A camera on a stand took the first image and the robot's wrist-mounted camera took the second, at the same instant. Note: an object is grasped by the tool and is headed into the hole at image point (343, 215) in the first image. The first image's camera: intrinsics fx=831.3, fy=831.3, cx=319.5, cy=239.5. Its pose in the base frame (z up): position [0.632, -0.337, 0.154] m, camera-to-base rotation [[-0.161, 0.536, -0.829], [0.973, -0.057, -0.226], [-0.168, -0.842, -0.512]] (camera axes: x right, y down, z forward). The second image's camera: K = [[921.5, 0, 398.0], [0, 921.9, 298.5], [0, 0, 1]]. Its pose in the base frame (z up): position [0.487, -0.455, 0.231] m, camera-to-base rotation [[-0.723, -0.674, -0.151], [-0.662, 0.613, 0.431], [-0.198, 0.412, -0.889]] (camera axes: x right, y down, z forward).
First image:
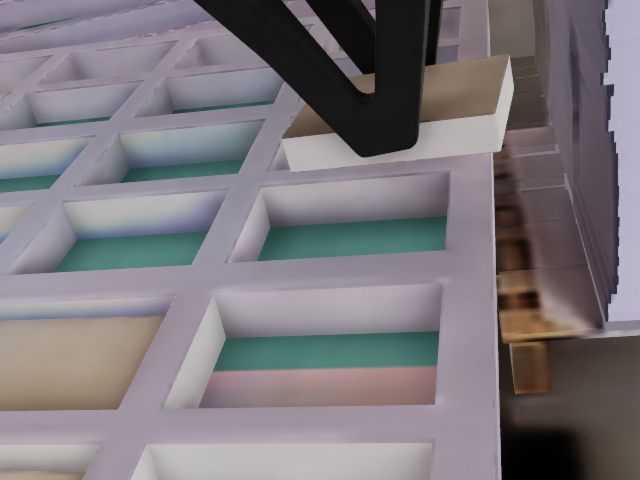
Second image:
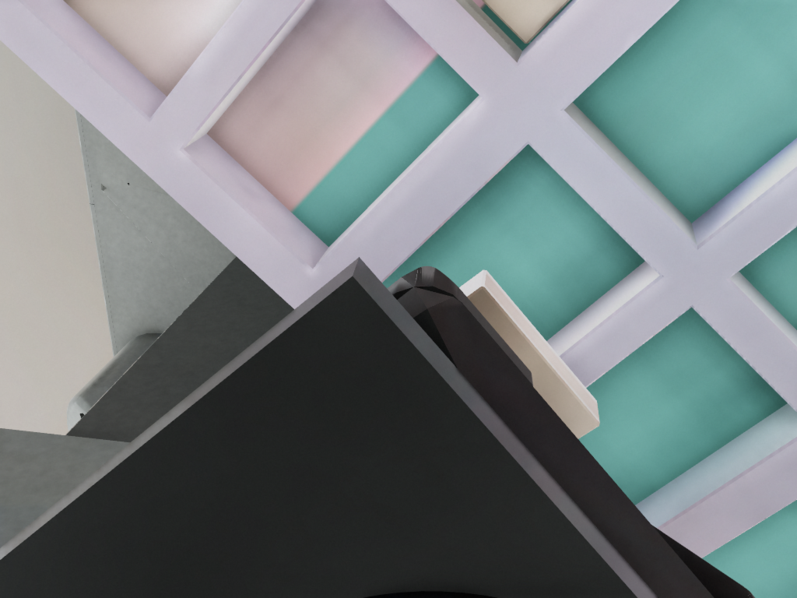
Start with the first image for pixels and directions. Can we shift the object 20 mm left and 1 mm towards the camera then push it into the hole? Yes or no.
No. Tilt the object's back end 4.3° right, pivoting on its leading end. Roll it 6.4° counterclockwise, as seen from its back end. Then make that move, and guide it straight in.
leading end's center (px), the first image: x=405, y=130
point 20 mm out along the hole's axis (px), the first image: x=331, y=149
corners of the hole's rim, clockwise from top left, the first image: x=260, y=186, x=450, y=172, x=445, y=250, x=225, y=262
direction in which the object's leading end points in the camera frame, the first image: [0.24, 0.84, 0.48]
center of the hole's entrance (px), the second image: x=500, y=293
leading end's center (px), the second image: x=444, y=403
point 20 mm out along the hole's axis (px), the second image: x=491, y=332
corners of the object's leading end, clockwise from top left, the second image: x=297, y=405, x=485, y=267, x=598, y=401, x=408, y=523
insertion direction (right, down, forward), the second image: [0.20, -0.41, 0.89]
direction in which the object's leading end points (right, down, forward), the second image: [0.13, -0.37, 0.92]
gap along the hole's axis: 21 mm
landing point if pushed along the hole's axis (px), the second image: x=458, y=357
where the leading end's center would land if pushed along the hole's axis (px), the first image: x=414, y=201
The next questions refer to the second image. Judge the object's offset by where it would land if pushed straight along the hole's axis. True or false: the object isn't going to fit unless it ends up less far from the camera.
True
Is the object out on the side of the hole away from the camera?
Yes
